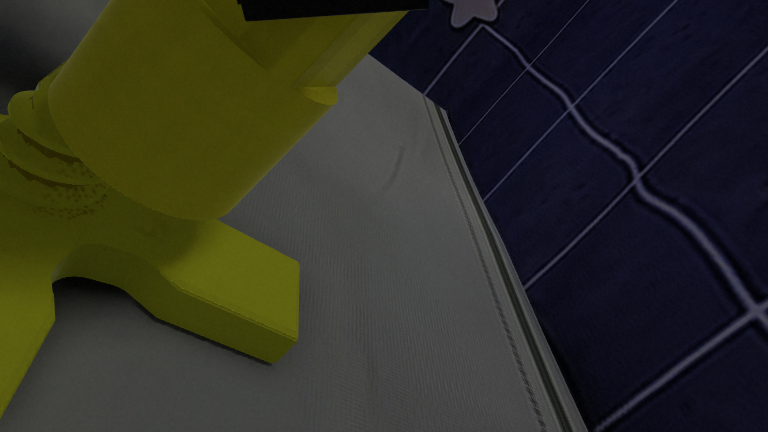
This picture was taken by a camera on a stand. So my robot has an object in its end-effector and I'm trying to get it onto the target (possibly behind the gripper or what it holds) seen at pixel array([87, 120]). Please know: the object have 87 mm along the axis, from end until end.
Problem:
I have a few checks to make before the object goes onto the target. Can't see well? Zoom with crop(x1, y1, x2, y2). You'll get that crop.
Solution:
crop(0, 0, 400, 400)
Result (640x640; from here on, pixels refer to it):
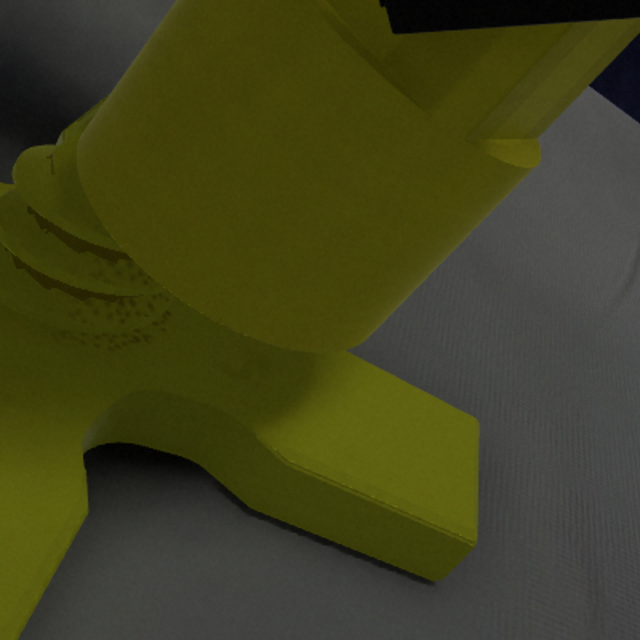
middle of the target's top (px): (139, 192)
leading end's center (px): (246, 232)
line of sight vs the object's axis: 60 degrees
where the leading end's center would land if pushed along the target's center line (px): (237, 245)

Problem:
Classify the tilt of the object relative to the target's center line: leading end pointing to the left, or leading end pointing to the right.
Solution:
left

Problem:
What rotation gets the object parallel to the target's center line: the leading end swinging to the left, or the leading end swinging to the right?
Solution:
right
